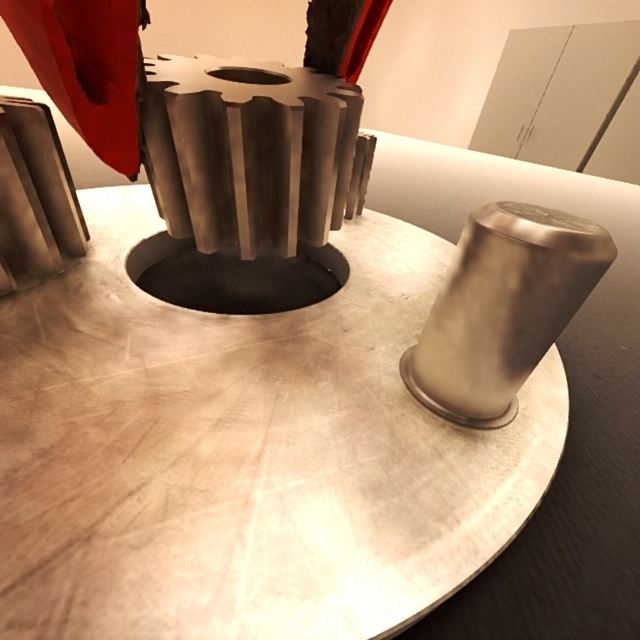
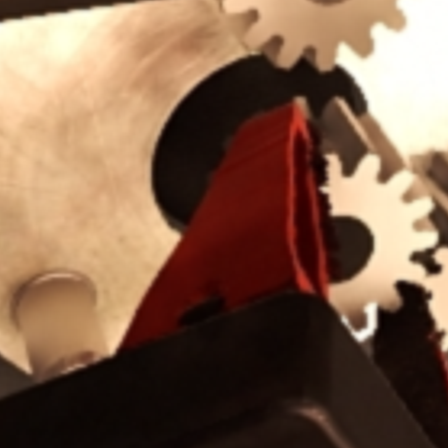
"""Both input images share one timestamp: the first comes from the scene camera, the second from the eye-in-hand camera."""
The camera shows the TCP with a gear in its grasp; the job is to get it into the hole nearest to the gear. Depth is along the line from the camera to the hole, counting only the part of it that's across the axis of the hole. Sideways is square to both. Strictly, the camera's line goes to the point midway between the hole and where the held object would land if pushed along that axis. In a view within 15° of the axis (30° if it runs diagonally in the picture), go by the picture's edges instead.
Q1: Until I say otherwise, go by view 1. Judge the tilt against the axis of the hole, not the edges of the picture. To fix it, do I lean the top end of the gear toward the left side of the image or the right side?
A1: Right side
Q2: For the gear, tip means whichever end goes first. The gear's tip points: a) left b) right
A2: b
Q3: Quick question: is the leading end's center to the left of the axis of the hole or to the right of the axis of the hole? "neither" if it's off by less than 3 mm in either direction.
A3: neither
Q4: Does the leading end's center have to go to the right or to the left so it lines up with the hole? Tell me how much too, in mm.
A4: left, 2.4 mm
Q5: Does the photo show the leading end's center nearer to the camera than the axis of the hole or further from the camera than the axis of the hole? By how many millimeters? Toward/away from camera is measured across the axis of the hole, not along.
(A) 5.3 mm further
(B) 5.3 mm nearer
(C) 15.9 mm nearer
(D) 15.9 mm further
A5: A
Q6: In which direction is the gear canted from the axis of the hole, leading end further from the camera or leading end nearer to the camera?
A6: further
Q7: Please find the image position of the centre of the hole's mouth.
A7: [246, 255]
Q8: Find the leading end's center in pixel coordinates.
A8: [256, 209]
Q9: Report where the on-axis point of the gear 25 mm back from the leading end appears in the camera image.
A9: [249, 79]
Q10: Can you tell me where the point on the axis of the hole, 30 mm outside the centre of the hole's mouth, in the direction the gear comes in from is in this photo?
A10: [244, 105]
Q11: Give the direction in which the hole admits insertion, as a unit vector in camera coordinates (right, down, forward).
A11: [-0.13, 0.81, 0.57]
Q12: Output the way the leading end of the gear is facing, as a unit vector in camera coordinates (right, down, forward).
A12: [-0.10, 0.69, 0.72]
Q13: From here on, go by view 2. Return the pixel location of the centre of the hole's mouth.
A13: [266, 155]
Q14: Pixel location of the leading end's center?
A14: [304, 185]
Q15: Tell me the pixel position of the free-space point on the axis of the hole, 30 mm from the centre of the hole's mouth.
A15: [323, 233]
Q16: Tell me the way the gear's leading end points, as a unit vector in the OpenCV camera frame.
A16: [-0.29, -0.37, 0.88]
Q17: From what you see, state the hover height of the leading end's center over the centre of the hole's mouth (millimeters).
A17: 9.5 mm
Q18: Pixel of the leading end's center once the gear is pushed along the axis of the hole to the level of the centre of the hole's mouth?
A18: [287, 163]
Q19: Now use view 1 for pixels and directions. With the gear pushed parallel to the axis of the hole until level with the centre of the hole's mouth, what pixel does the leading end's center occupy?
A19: [255, 246]
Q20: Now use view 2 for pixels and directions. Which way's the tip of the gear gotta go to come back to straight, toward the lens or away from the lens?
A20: Toward
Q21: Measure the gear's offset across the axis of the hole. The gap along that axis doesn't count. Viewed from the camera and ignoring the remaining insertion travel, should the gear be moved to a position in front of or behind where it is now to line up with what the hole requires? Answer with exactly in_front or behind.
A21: in_front
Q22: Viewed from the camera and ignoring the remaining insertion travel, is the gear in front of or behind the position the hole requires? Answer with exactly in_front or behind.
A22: behind
